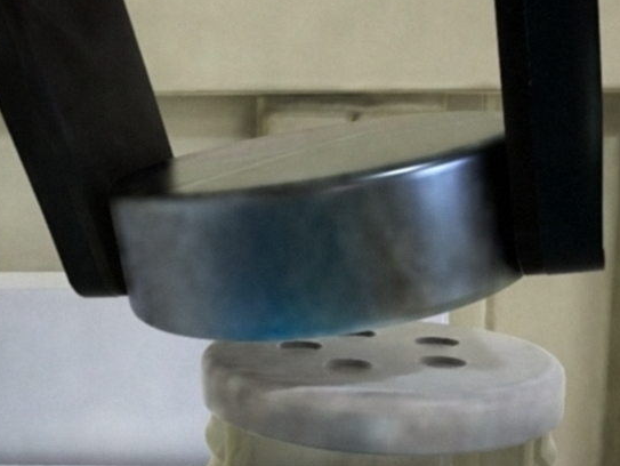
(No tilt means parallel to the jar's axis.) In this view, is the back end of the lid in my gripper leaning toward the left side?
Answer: Yes

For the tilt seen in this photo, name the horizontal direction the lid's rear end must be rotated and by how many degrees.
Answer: Right, 8°

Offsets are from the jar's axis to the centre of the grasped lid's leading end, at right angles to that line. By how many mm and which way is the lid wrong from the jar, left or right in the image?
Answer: 5 mm left

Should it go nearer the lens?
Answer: Yes

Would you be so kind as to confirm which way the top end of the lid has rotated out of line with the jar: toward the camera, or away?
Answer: Toward

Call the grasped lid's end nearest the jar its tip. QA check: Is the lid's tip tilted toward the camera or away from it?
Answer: The tip is tilted 8° away from the camera.
